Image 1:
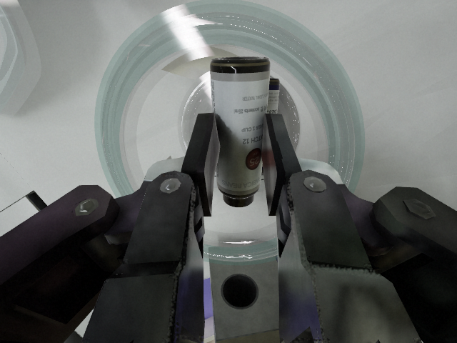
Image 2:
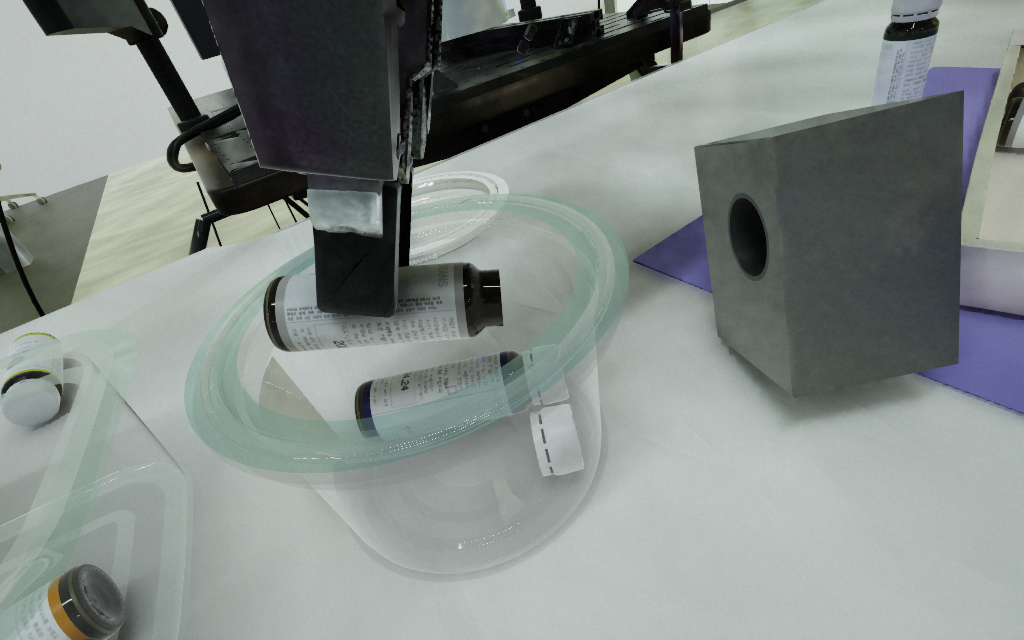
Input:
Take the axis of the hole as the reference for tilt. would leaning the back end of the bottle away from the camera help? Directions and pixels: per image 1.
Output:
yes

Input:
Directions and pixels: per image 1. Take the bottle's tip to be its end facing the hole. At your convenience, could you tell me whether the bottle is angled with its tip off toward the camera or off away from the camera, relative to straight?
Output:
Away

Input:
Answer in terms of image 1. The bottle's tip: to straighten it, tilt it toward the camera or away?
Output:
Toward, by 10°.

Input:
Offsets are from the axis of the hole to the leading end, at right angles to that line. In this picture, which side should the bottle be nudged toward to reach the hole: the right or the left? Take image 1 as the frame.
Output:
It should be nudged toward the right.

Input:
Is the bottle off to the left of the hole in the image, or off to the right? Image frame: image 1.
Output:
It's off to the left.
